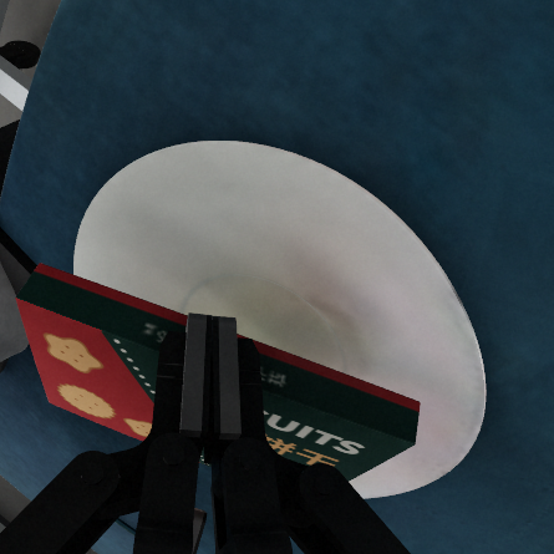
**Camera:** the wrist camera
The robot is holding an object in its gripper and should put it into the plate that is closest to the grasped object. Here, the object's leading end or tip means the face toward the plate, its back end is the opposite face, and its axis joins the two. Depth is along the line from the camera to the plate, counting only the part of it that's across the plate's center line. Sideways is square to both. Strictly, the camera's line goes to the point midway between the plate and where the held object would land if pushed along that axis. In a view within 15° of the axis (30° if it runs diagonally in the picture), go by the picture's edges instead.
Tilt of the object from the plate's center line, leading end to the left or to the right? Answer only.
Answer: Left

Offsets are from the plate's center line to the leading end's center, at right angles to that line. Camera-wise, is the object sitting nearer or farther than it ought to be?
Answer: nearer

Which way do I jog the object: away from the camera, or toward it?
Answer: away

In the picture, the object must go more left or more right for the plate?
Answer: More right

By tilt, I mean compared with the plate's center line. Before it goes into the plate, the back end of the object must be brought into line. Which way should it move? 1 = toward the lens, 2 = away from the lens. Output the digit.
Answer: 1

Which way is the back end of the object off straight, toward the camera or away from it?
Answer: Away from the camera, by 9°.

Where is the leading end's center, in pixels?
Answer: (206, 386)

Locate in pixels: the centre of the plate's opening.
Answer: (252, 369)

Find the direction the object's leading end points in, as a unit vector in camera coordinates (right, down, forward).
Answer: [0.28, -0.81, 0.52]

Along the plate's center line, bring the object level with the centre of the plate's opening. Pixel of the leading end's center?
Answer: (241, 337)

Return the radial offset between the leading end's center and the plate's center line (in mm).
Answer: 19 mm
